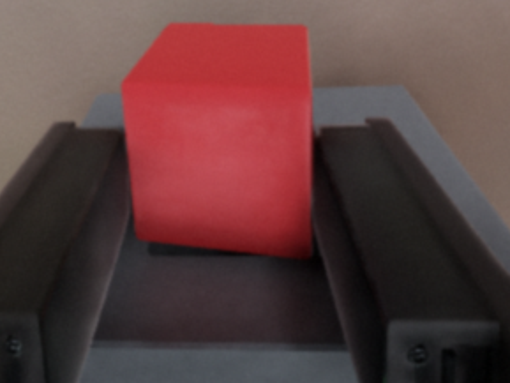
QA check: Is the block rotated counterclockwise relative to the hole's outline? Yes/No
No
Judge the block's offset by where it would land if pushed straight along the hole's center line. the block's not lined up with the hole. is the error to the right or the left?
to the left
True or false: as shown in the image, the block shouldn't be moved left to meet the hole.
True
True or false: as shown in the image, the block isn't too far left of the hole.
False
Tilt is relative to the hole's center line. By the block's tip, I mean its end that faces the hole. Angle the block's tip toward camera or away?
away
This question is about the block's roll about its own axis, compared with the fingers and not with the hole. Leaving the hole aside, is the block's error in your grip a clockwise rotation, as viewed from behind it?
Yes
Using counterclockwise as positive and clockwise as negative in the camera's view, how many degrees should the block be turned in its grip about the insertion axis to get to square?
+8°
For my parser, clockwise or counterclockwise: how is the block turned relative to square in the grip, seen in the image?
clockwise
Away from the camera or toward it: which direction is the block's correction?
Away from the camera.
